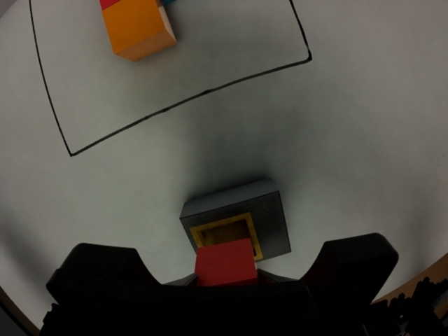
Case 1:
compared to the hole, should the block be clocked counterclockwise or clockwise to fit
counterclockwise
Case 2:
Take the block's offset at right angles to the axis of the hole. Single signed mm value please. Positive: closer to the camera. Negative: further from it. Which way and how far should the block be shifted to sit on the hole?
2
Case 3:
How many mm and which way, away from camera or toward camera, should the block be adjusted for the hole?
2 mm toward the camera.
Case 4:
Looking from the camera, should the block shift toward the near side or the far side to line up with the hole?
Near side
